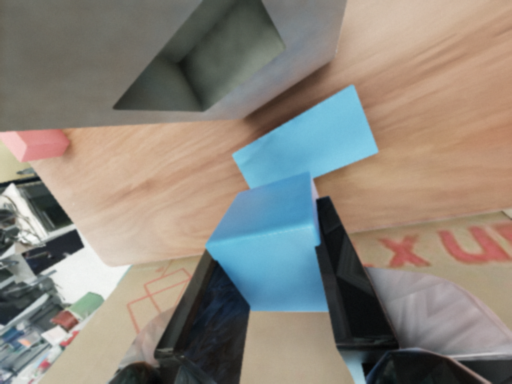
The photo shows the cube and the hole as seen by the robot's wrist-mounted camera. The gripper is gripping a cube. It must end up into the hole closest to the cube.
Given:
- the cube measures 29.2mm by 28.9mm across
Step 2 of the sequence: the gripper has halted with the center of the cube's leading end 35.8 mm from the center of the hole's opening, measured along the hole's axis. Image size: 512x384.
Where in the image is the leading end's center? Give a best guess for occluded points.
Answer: [262, 203]
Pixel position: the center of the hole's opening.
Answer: [212, 74]
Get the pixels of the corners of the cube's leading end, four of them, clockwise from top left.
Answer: [237, 192], [309, 169], [313, 225], [202, 246]
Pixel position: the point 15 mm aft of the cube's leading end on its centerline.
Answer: [280, 240]
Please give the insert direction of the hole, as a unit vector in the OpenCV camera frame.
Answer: [-0.46, -0.86, -0.20]
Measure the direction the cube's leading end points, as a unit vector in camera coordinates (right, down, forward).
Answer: [-0.41, -0.83, -0.37]
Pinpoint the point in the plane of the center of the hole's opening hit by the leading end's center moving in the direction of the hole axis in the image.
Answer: [200, 85]
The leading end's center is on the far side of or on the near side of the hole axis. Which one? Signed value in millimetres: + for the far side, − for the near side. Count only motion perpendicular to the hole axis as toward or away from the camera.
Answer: 2.1
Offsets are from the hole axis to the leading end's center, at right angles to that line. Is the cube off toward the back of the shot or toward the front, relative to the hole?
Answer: Toward the back
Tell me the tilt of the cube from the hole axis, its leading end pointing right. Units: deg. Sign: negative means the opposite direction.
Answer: 2
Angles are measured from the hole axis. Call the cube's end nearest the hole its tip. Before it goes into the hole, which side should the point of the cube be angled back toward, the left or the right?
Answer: It should be angled back toward the left.
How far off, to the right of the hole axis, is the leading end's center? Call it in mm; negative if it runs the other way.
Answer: -4.2
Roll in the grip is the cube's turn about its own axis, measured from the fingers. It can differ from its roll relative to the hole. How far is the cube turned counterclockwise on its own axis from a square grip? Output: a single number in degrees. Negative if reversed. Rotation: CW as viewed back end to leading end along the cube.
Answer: 6
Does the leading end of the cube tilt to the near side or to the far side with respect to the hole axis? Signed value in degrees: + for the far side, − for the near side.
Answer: -10
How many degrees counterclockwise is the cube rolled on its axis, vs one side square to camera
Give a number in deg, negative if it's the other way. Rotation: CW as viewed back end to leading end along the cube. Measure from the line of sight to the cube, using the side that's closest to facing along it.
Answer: 25
